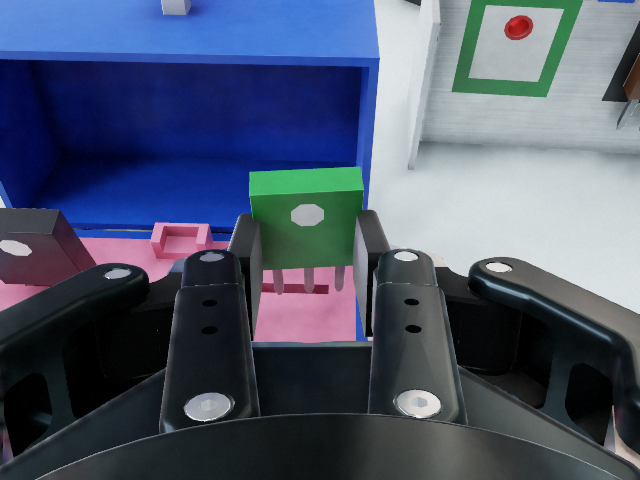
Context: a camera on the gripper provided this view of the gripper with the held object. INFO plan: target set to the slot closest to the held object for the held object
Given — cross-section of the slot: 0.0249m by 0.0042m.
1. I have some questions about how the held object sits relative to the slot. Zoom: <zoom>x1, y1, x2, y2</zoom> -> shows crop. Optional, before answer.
<zoom>140, 160, 400, 420</zoom>
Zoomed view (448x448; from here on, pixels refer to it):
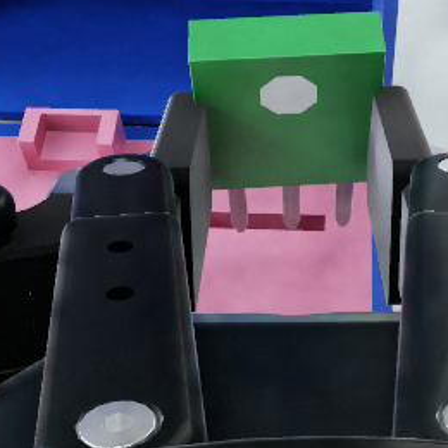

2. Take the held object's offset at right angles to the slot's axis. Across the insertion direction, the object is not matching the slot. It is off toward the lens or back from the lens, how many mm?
Toward the lens, 7 mm.

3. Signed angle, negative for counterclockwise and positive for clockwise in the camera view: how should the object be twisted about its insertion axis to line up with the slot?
6°

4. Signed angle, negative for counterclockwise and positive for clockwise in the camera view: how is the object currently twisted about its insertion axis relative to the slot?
-6°

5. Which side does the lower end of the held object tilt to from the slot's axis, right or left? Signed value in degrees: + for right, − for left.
0

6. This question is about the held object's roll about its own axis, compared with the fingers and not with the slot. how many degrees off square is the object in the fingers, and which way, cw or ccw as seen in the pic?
3° ccw

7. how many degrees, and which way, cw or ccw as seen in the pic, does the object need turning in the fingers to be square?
3° cw

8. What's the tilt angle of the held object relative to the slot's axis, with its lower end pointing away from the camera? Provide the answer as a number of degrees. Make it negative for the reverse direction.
0

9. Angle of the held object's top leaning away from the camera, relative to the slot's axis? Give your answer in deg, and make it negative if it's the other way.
0
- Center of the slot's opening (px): (265, 221)
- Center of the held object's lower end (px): (291, 227)
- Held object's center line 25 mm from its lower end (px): (289, 149)
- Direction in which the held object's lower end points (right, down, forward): [0.00, 0.62, 0.78]
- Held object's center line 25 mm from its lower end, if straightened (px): (290, 150)
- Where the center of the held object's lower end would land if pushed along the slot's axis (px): (292, 248)
